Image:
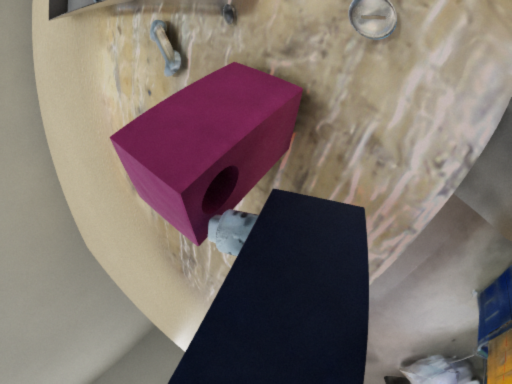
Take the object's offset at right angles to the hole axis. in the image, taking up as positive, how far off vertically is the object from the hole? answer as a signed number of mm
-11.1 mm

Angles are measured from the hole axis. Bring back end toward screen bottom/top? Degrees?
Toward screen bottom, 21.2°

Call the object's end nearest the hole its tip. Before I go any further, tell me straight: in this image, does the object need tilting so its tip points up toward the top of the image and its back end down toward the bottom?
Yes

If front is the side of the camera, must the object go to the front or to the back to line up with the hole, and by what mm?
To the front, 4.9 mm.

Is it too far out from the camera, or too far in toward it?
Too far out from the camera, 4.9 mm.

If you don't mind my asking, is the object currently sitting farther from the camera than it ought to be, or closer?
farther
